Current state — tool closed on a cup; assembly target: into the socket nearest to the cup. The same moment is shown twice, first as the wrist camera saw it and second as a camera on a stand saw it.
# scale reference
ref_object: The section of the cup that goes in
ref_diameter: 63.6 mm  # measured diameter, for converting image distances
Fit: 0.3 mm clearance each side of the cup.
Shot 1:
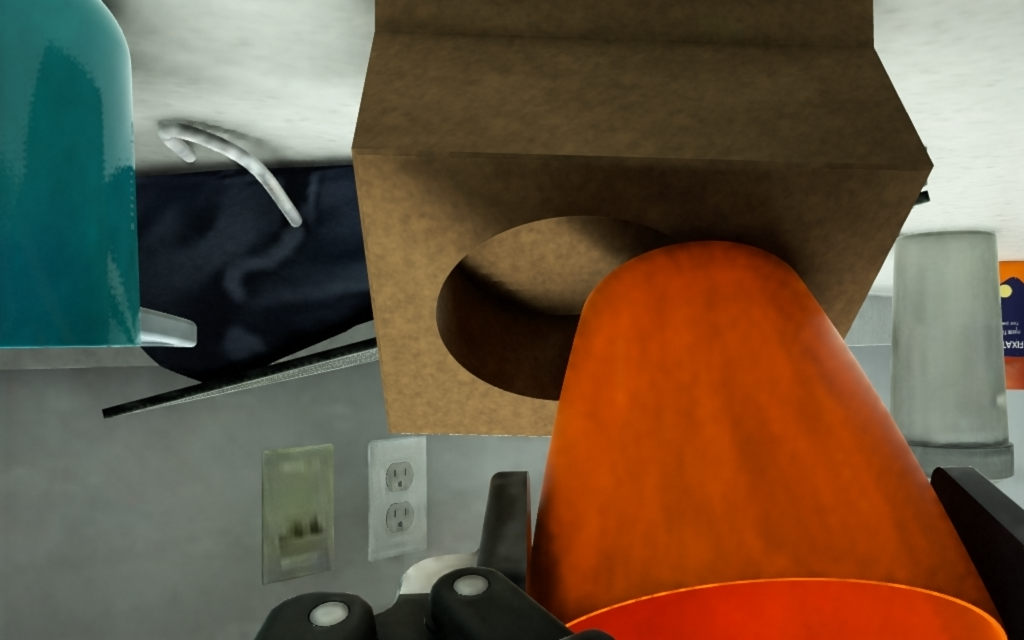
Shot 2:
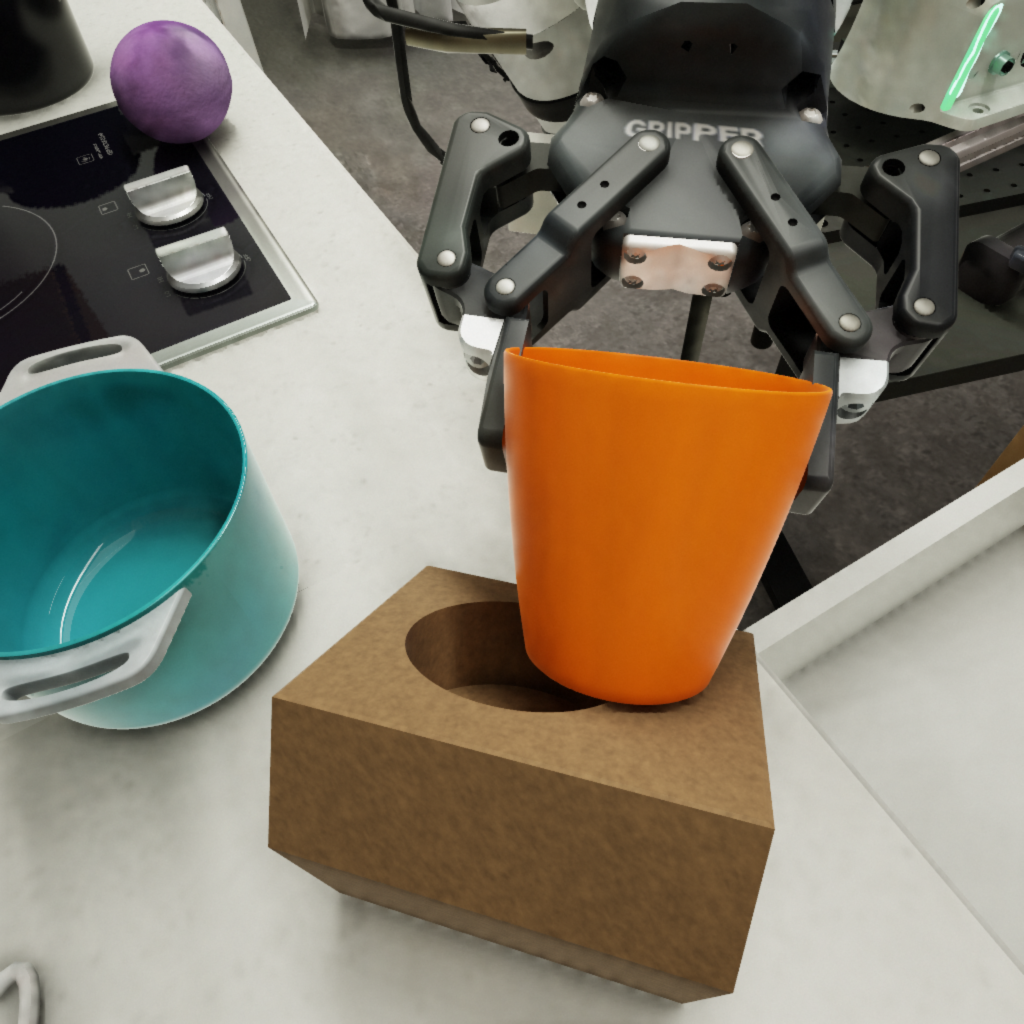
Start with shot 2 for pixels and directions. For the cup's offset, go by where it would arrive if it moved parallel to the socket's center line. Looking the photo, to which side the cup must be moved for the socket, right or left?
Left
